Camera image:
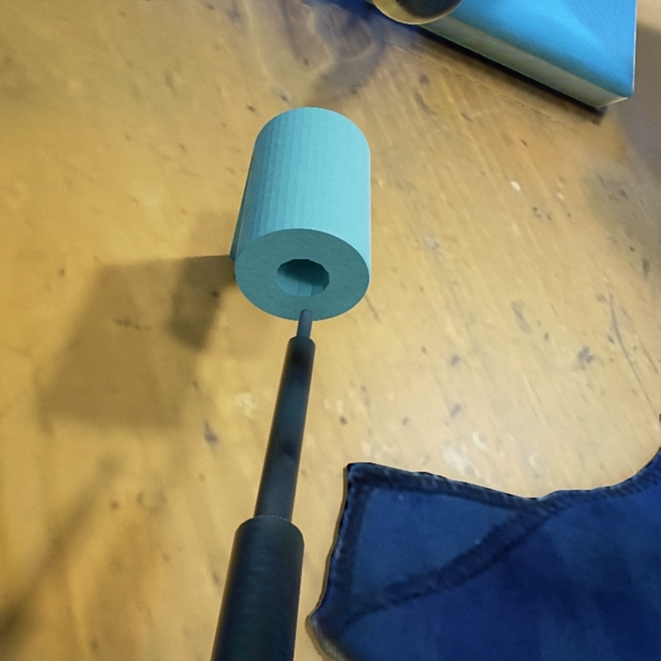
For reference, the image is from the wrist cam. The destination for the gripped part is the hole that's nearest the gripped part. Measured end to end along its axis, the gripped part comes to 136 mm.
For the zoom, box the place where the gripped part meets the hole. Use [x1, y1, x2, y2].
[160, 180, 490, 510]
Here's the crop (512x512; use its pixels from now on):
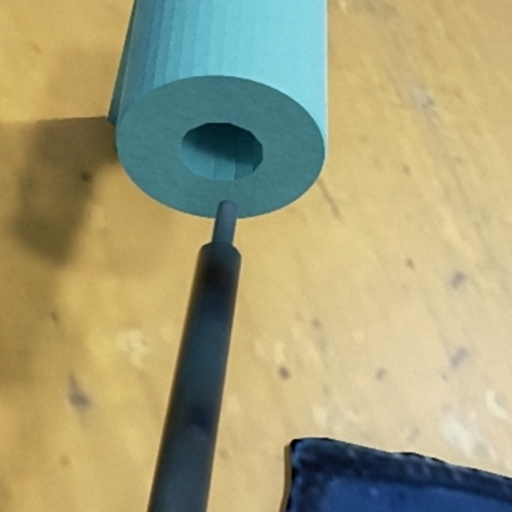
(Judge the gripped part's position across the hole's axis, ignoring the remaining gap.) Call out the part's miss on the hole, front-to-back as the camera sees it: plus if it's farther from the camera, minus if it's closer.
+3.6 mm
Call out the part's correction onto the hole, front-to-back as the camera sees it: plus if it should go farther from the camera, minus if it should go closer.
-3.6 mm
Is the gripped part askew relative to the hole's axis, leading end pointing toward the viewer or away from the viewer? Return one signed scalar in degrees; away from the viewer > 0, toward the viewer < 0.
14.2
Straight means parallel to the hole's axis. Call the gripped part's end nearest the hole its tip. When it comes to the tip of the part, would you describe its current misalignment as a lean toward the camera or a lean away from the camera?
Away
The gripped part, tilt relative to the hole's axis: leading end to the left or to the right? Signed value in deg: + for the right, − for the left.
2.5
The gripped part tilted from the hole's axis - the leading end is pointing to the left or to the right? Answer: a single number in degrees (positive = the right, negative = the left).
2.5
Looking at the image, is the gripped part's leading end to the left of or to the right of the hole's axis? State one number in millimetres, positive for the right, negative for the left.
1.2
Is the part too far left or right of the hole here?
right
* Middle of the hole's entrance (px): (220, 152)
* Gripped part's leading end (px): (227, 208)
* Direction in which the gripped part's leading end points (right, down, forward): [0.06, -0.59, 0.81]
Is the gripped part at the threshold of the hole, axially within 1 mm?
No
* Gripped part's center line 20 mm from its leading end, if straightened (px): (216, 362)
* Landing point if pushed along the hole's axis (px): (230, 175)
